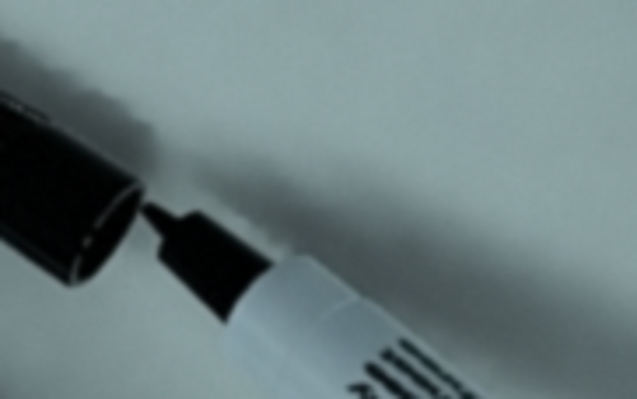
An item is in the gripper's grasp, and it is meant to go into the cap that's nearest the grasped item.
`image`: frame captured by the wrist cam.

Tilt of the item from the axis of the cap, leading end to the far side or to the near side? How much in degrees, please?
17° to the far side

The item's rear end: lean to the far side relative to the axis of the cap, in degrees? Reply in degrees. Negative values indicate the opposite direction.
-17

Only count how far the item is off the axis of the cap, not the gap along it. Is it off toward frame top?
Yes

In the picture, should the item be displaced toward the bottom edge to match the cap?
Yes

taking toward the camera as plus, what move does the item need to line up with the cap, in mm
-4.3 mm

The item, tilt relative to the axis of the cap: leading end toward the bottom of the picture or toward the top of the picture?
up

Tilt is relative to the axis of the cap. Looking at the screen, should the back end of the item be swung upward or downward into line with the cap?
upward
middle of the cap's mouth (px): (108, 235)
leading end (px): (146, 208)
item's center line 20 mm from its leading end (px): (270, 309)
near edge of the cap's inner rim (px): (96, 228)
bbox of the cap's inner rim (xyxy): [75, 189, 141, 281]
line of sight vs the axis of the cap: 77°
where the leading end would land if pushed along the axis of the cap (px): (126, 194)
